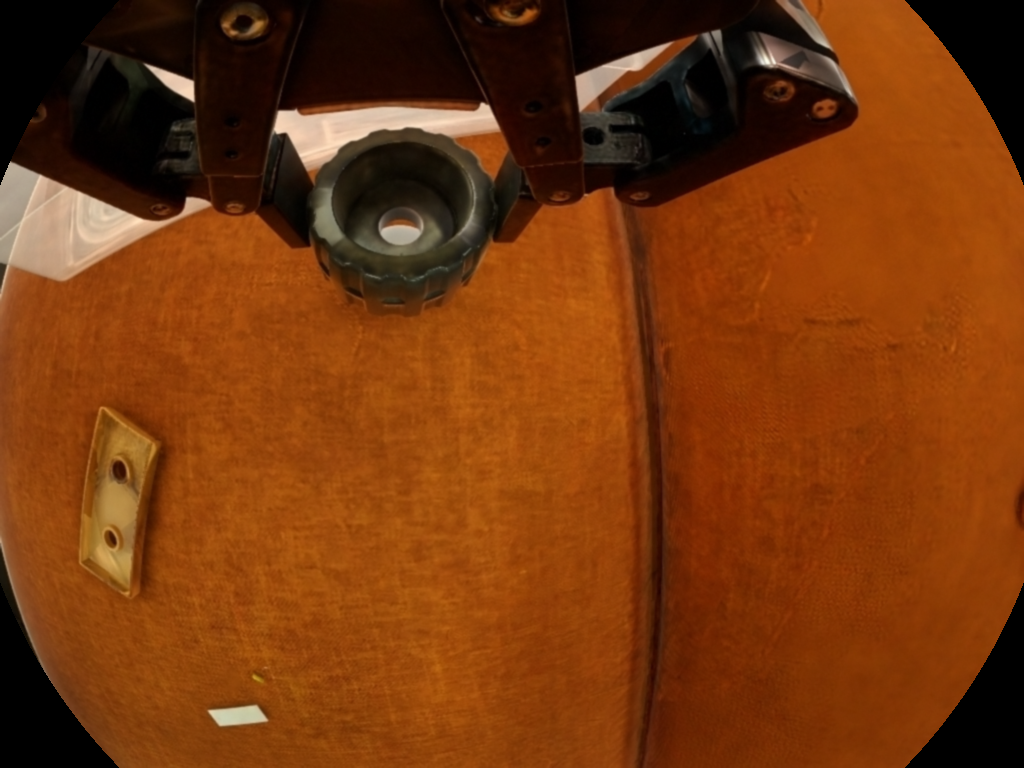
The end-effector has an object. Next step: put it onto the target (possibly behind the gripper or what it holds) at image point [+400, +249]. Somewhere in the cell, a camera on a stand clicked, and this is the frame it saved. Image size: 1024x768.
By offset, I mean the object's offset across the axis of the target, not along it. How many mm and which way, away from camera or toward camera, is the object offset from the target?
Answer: 2.3 mm away from the camera.

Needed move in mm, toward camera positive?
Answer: 2.3 mm
